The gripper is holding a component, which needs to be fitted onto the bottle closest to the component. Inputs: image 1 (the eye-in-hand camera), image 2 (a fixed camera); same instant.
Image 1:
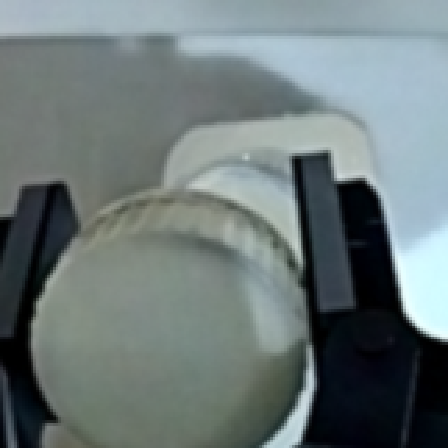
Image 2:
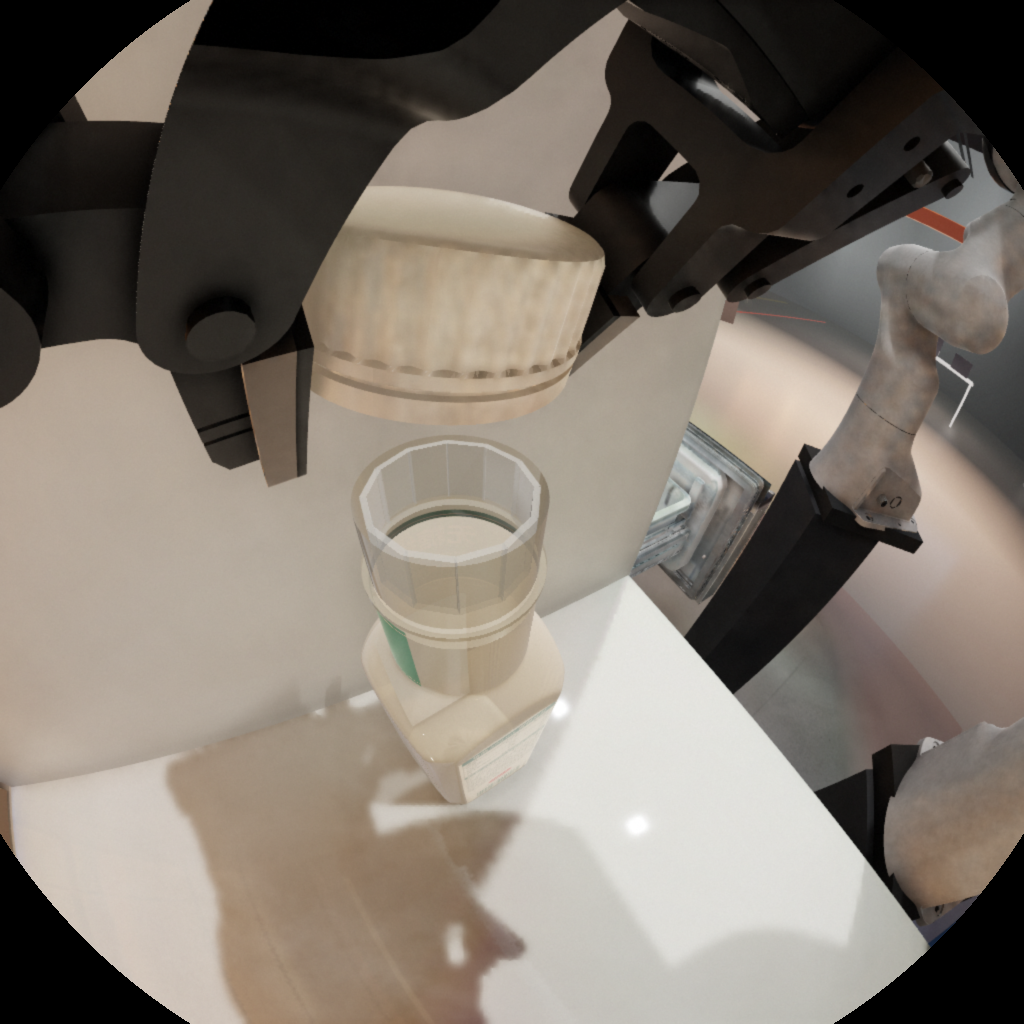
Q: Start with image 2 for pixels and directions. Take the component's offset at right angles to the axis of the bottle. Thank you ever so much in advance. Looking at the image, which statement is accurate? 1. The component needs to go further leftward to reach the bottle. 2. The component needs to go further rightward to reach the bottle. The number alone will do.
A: 2
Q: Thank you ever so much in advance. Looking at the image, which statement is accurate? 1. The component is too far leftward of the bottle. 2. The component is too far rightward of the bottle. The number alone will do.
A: 1
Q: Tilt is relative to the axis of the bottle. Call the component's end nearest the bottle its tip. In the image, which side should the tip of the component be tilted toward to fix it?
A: Right
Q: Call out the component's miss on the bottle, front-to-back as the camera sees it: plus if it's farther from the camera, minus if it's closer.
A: -3.2 mm
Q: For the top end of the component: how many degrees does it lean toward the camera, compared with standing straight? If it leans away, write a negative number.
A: +8°
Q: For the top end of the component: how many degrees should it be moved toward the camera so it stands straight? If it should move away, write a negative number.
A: -8°
